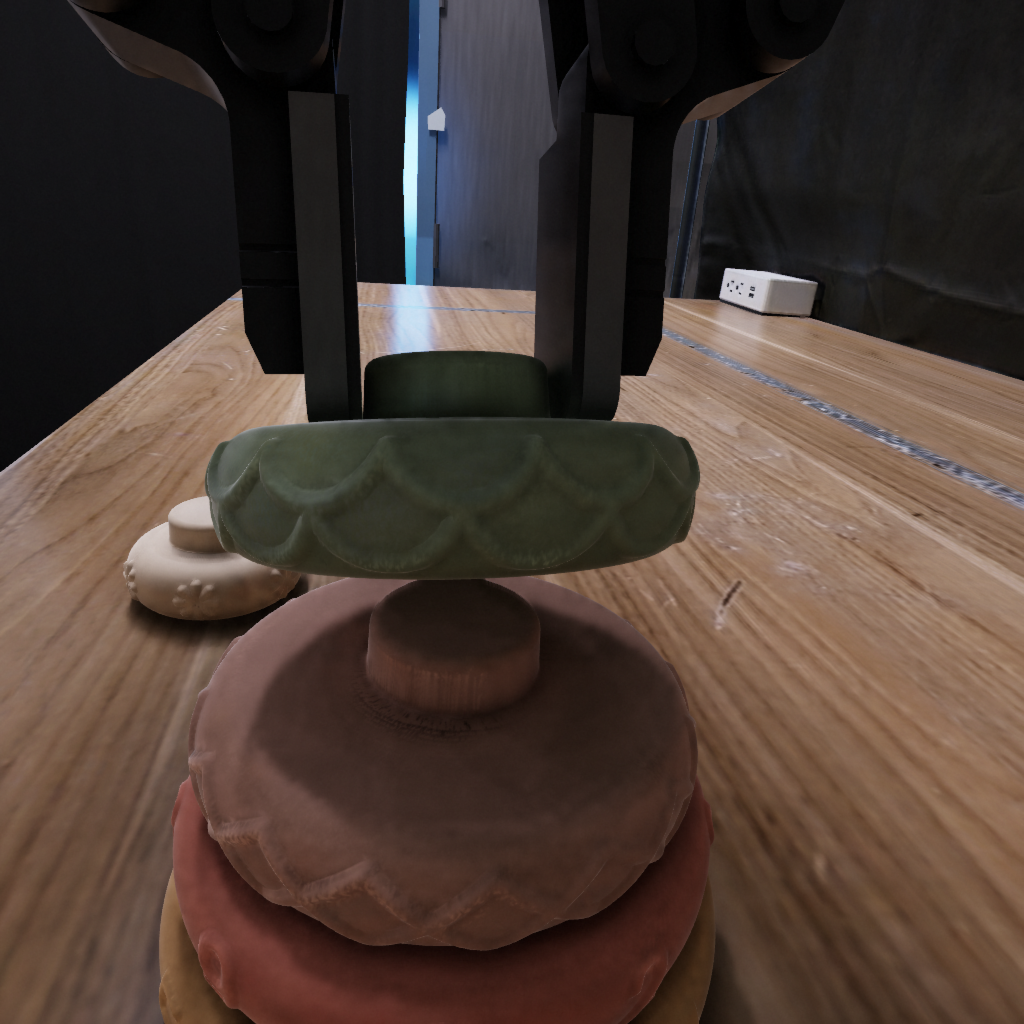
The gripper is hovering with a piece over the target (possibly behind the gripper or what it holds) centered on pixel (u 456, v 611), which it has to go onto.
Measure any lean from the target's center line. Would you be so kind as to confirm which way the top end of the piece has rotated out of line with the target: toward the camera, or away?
Away
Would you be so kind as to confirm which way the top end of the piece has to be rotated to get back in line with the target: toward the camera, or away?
Toward
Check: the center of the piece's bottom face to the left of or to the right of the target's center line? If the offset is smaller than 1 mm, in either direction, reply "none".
none
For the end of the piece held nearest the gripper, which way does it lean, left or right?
left
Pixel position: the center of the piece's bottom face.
(459, 546)
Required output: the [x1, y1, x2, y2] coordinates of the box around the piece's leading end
[227, 524, 679, 586]
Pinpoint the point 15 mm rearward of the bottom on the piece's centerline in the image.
(457, 442)
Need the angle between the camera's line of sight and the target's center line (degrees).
59
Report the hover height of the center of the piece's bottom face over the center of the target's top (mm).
11.0
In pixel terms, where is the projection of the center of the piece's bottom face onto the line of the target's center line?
(458, 546)
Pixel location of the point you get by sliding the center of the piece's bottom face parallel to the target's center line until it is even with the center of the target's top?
(456, 612)
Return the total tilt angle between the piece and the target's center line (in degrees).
19
